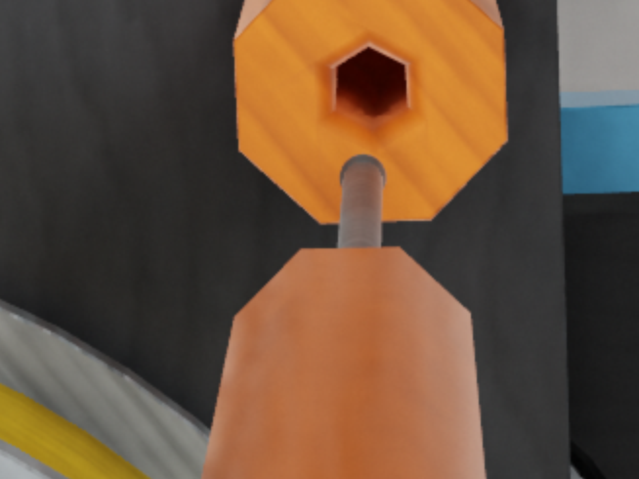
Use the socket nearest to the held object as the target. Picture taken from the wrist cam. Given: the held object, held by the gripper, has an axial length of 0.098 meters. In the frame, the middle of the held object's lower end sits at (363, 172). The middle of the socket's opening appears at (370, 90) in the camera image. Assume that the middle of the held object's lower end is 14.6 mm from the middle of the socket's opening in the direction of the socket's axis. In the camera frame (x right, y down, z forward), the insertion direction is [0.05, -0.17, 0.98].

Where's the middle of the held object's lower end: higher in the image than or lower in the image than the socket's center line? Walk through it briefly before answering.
Leading end at (363, 172), socket at (370, 90)
Gap along the axis ≈ 14.6 mm
Pushed straight in, it lands at (363, 133)
Its miss has a component of 42.2 px toward the bottom of the picture
Scale that way ≈ 12.02 px/mm
Offset = 42.2 / 12.02 = 3.5 mm
Answer: Lower
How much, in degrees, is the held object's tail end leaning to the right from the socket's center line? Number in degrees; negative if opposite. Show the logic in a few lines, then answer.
Leading end at (363, 172)
50 mm back along its center line: (352, 367)
If it were straight, that would be at (360, 358)
The difference has a component of 7.7 px to the left
At about 16.95 px/mm, that's 7.7 / 16.95 = 0.5 mm
Its tail end leans asin(0.5 / 50) = 1° that way, so its leading end points to the right
Answer: -1
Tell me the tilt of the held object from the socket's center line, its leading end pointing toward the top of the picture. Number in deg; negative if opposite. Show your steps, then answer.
Leading end at (363, 172)
50 mm back along its center line: (352, 367)
If it were straight, that would be at (360, 358)
The difference has a component of 8.7 px toward the bottom of the picture
At about 16.34 px/mm, that's 8.7 / 16.34 = 0.5 mm
Its tail end leans asin(0.5 / 50) = 1° that way, so its leading end points toward the top of the picture
Answer: 1
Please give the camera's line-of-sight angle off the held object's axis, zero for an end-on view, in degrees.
13°
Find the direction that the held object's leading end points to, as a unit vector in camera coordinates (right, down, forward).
[0.06, -0.19, 0.98]
